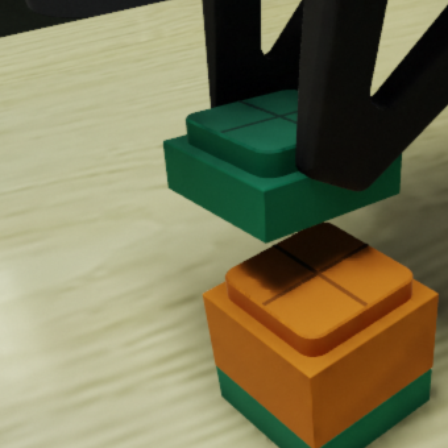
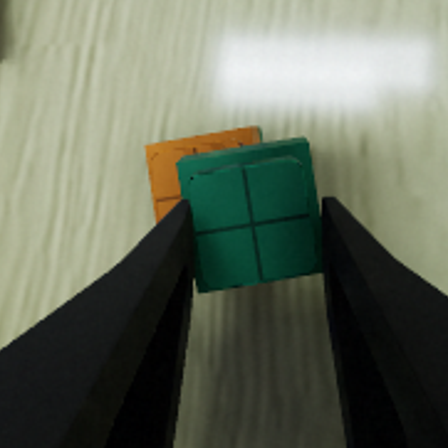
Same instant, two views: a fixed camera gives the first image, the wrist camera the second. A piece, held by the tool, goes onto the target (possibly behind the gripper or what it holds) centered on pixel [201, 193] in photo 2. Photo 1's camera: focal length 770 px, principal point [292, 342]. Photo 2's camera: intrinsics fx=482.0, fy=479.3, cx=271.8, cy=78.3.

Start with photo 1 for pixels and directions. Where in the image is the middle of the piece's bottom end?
[282, 190]
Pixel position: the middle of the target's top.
[317, 273]
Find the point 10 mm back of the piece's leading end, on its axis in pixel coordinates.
[280, 139]
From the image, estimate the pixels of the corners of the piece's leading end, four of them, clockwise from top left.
[167, 188], [295, 149], [400, 193], [265, 244]
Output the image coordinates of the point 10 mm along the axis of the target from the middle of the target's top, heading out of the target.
[315, 227]
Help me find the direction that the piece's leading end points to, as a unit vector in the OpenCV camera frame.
[0.02, 0.83, 0.56]
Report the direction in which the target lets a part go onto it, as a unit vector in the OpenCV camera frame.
[0.06, 0.73, 0.68]
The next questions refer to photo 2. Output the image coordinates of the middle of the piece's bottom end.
[253, 206]
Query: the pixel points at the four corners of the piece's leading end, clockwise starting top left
[182, 155], [305, 135], [324, 257], [201, 277]
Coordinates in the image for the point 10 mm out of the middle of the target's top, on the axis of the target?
[192, 198]
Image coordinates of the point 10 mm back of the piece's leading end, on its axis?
[253, 218]
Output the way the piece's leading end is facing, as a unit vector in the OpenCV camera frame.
[-0.03, -0.01, 1.00]
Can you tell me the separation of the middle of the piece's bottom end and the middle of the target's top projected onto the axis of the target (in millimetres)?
9
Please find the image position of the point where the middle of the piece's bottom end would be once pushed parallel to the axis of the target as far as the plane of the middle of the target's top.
[257, 201]
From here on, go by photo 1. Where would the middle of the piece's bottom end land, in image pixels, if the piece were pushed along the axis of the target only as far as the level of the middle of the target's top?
[285, 230]
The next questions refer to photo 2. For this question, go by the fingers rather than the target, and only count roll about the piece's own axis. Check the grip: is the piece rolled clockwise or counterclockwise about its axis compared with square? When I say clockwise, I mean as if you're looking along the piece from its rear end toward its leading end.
Counterclockwise
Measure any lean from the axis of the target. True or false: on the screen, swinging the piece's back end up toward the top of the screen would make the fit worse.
False
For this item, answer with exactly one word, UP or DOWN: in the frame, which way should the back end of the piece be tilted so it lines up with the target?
UP
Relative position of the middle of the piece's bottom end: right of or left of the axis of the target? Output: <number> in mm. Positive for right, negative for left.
16
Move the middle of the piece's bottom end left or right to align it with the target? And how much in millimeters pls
16 mm left
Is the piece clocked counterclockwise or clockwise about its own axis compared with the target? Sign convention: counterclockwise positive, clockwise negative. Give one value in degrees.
-1.1
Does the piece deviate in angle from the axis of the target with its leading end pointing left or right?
Left
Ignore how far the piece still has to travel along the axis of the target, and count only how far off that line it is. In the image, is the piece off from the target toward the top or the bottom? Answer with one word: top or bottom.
bottom
